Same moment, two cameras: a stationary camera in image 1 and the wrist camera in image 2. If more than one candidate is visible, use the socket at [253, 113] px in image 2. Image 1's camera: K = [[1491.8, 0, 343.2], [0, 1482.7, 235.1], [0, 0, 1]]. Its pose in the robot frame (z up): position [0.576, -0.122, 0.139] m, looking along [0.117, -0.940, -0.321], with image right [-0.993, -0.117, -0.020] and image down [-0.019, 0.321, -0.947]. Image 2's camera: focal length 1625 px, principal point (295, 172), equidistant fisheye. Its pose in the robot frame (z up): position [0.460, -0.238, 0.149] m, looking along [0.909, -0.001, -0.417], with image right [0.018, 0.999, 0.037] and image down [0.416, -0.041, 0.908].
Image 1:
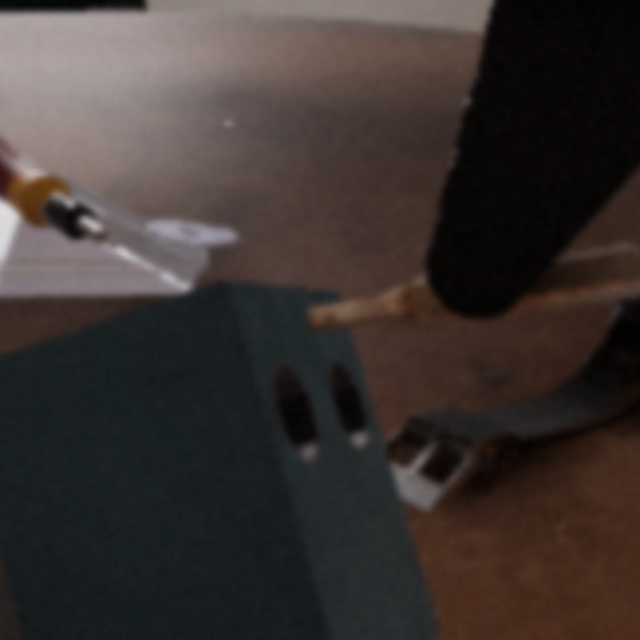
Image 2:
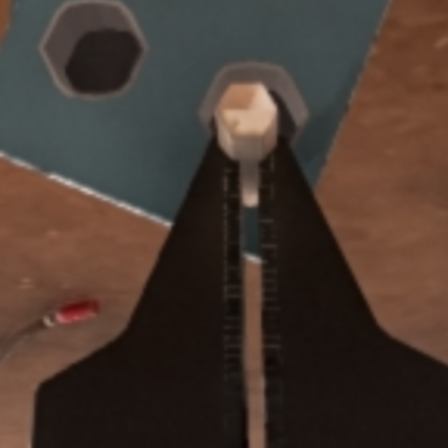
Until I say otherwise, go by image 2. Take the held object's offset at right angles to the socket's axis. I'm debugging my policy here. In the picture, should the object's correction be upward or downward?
Upward
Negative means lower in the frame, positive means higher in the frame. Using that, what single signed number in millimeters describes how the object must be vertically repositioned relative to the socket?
+7.7 mm
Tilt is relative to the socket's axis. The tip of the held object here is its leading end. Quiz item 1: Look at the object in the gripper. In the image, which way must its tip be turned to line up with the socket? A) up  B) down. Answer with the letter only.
A
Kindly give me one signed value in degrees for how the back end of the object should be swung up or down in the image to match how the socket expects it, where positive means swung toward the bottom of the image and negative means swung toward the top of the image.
+9.5°
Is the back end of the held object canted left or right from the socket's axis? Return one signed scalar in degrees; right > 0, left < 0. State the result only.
-0.8
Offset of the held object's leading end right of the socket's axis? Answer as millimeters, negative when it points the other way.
-0.2
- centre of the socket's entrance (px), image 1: (296, 413)
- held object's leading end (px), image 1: (311, 320)
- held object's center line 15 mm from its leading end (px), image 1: (479, 294)
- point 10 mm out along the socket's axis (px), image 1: (400, 380)
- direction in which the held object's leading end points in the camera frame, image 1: [-0.96, 0.17, 0.20]
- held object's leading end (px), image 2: (250, 193)
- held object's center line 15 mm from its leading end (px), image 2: (249, 154)
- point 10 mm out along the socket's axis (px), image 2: (254, 102)
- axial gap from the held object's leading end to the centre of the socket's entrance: 4.6 mm
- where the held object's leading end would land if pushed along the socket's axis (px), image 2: (250, 196)
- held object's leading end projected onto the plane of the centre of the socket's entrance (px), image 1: (264, 336)
